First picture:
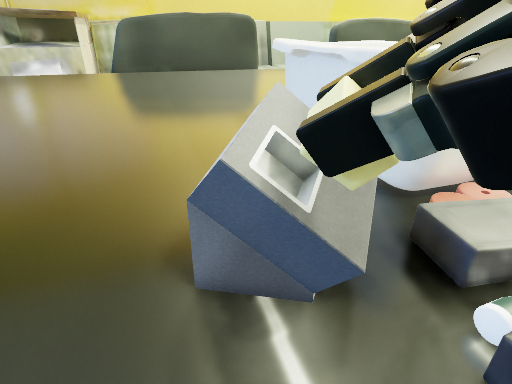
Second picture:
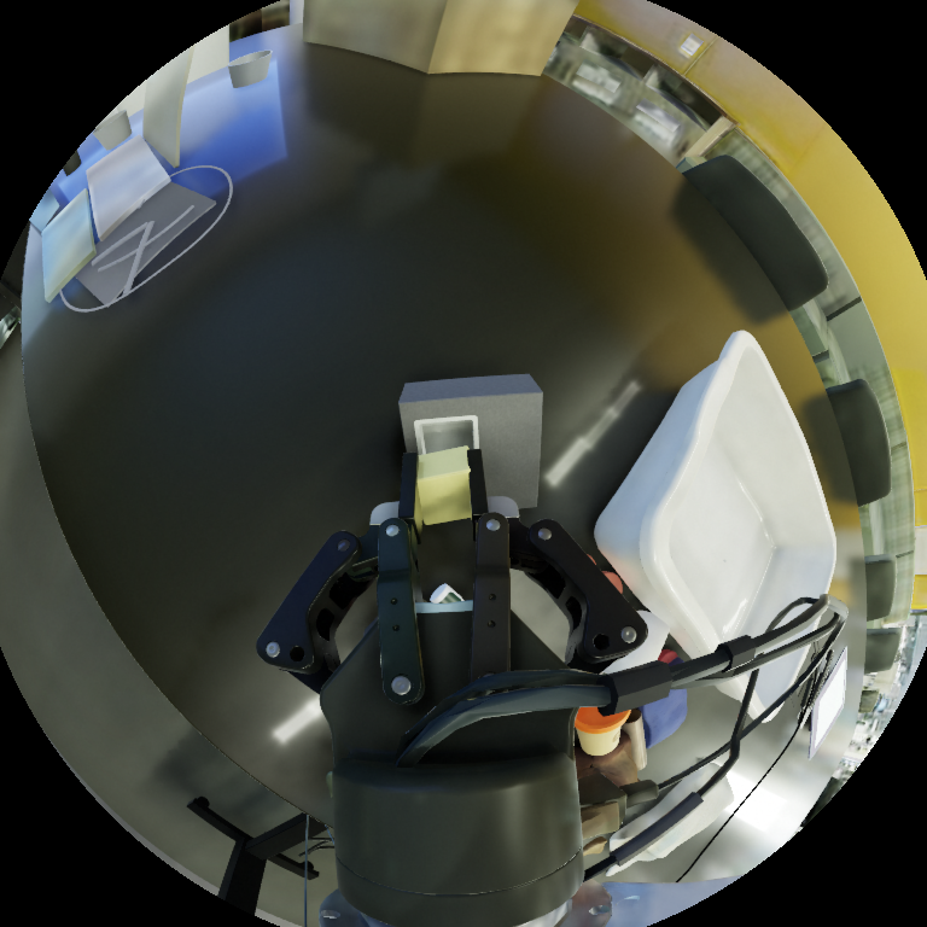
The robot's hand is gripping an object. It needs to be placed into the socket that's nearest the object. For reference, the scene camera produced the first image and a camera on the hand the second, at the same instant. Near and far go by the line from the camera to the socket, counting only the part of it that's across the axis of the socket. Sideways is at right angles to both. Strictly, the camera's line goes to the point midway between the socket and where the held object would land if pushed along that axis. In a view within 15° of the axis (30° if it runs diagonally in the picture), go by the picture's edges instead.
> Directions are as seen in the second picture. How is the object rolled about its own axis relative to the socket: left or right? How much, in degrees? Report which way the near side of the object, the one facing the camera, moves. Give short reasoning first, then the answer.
Across its leading end, its midline runs from (419, 477) to (473, 467)
Matched to the socket, that would run from (419, 474) to (474, 470)
So it's rolled about 8° left
Final answer: 8° left
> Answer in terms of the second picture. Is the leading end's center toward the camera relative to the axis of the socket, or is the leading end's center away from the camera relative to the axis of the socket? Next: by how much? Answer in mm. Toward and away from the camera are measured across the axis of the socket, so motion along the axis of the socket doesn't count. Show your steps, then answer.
The second picture: leading end at (446, 472), socket at (448, 445)
The first picture: leading end at (328, 150), socket at (290, 166)
Let g be the gap along the axis, d the offset away from the second picture's camera, and s the offset to the right in the second picture
s ≈ -1.0 mm
In the second picture it looks 13.9 mm out along the axis: 0.48 g + 0.88 d = 13.9
In the first picture it looks 15.6 mm out along the axis: 0.8 g + 0.1 d + 0.59 s = 15.6
Solving: g = 19.6 mm, d = 5.1 mm
Final answer: 5.1 mm away
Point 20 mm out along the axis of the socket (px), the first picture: (320, 139)
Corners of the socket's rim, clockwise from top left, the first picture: (275, 129), (320, 167), (306, 206), (254, 165)
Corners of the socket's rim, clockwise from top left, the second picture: (418, 424), (472, 419), (475, 464), (425, 468)
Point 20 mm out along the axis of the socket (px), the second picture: (448, 464)
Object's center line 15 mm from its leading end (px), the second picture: (446, 490)
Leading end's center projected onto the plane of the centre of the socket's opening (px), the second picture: (446, 453)
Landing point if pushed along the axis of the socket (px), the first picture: (298, 175)
